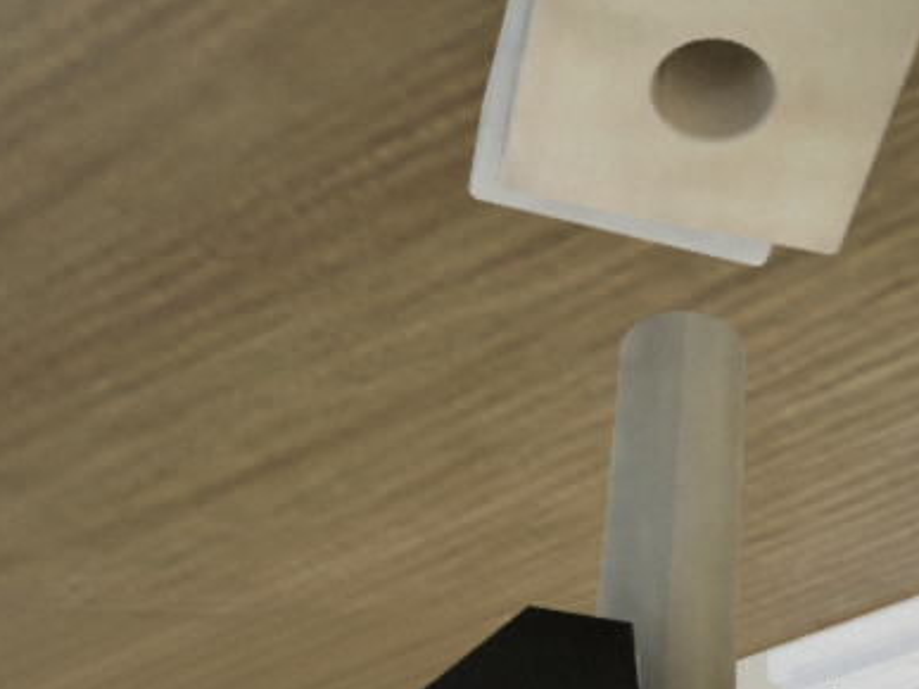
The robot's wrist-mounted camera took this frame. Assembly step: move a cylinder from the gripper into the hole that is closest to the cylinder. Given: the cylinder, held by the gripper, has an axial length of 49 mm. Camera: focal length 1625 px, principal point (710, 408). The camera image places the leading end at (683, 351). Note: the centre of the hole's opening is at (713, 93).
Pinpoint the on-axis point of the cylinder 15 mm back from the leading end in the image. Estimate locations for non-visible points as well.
(672, 530)
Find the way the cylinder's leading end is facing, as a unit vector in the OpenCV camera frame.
[0.04, -0.79, 0.61]
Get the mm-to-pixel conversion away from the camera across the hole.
10.4
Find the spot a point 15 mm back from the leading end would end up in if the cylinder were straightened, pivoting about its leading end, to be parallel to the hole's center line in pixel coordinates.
(679, 518)
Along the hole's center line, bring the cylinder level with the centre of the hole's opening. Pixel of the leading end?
(689, 127)
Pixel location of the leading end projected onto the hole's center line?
(710, 316)
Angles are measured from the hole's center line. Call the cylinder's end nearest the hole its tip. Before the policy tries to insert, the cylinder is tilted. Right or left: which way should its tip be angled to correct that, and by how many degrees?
Left, 1.6 degrees
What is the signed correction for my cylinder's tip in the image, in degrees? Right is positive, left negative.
-1.6°
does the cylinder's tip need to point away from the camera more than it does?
yes
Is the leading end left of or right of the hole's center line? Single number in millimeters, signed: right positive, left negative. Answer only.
-1.9
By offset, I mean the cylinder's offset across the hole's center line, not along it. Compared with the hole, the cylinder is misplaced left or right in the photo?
Left
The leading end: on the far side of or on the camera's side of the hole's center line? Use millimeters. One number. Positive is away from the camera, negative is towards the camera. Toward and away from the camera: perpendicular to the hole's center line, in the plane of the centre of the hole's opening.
3.4
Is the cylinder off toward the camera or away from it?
away
